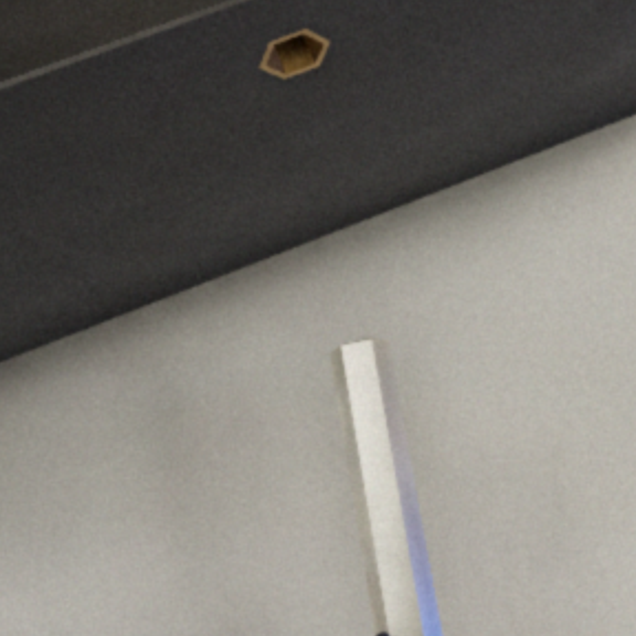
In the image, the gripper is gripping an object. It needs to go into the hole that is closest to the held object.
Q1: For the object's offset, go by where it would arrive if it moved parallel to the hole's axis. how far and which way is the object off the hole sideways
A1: 4.3 mm left
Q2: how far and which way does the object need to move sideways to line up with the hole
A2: 4.3 mm right
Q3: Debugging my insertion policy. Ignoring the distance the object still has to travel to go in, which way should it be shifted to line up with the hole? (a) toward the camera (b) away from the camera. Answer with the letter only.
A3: a
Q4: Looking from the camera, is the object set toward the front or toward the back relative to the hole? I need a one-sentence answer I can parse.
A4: It is set toward the back.
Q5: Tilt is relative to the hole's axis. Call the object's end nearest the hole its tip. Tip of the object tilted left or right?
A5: Right
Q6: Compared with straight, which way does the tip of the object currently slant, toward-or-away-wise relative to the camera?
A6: Toward the camera
